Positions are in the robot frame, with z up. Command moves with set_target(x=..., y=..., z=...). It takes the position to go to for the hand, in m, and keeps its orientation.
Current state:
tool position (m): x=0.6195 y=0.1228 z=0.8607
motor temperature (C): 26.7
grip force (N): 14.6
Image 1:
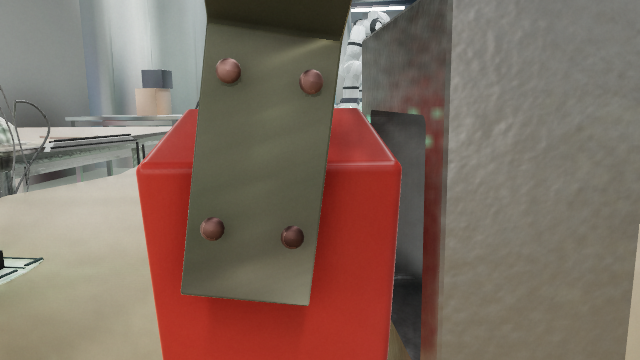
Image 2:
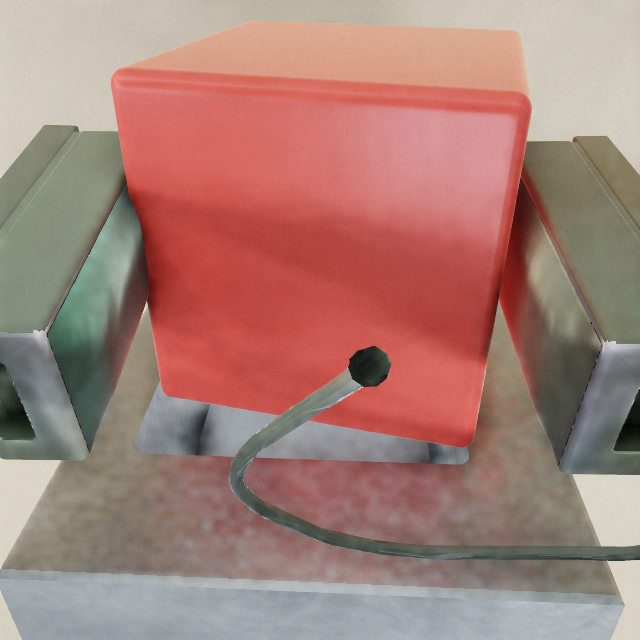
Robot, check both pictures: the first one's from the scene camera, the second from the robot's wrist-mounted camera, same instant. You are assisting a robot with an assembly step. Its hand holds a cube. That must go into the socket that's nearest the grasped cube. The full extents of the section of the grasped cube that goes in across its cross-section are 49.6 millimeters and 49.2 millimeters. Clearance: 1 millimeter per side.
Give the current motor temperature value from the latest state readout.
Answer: 26.7 C
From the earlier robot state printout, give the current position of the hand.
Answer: x=0.6195 y=0.1228 z=0.8607
